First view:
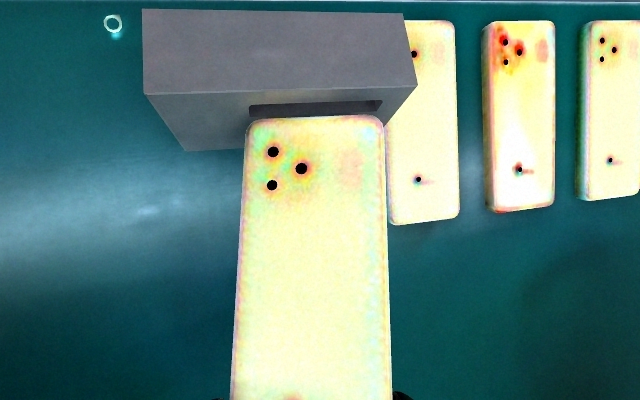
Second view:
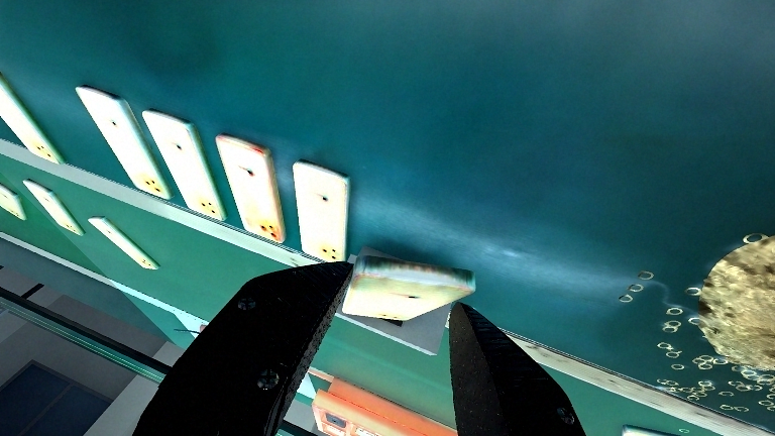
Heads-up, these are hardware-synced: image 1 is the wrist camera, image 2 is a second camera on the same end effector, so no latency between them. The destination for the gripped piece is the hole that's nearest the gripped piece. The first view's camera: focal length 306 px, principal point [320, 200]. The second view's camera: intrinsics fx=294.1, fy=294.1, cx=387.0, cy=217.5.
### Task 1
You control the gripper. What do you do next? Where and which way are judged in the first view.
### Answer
Tilt the gripped piece's back end 8° right, pivoting on its leading end. Roll it 16° clockwise, as seen from its back end. Shift the gripped piece 1.8 mm right and 2.3 mm farther from the camera. Then slide it straight in.
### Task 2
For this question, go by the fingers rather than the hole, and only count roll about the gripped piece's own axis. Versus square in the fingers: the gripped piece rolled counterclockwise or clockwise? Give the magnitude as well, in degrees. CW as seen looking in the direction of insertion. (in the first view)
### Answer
12° counterclockwise
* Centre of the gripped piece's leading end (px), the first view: [314, 119]
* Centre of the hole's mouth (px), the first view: [317, 108]
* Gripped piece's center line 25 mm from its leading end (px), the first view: [313, 186]
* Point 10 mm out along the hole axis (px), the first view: [320, 133]
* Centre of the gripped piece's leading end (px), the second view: [375, 311]
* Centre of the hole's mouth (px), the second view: [373, 309]
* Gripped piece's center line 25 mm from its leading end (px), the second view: [380, 307]
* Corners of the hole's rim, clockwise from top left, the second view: [346, 292], [406, 316], [402, 327], [341, 302]
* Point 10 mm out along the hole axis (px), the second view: [373, 307]
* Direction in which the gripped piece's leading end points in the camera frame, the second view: [-0.18, 0.41, 0.90]
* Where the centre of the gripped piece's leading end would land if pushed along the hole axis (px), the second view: [375, 312]
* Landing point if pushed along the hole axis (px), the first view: [312, 106]
